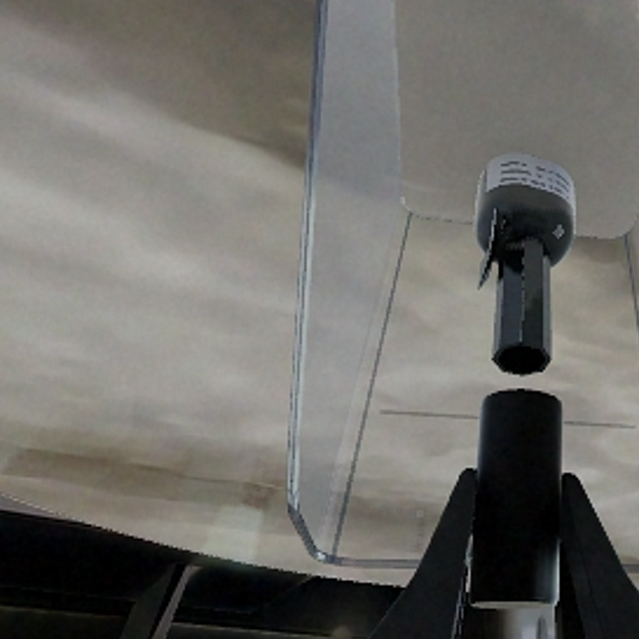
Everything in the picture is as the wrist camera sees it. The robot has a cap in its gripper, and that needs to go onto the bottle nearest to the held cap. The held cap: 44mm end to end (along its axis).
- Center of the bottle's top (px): (521,359)
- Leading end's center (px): (522,405)
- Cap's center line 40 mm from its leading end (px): (514,584)
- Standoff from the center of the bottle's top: 14.1 mm
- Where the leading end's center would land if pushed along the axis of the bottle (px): (523,358)

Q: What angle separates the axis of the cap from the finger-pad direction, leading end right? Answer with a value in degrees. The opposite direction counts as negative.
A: 0

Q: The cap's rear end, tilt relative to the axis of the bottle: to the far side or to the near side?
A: Far side

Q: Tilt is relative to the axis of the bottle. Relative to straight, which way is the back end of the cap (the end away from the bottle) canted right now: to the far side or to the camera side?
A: Far side
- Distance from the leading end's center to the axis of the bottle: 0.5 mm
